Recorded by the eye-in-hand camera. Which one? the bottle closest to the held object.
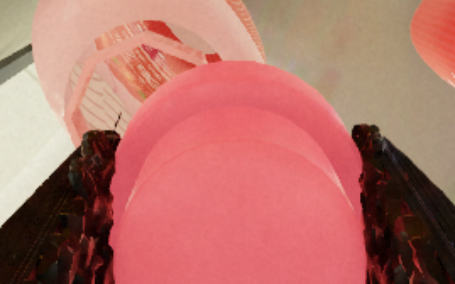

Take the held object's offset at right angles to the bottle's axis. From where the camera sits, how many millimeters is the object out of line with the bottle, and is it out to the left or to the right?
16.6 mm, to the right
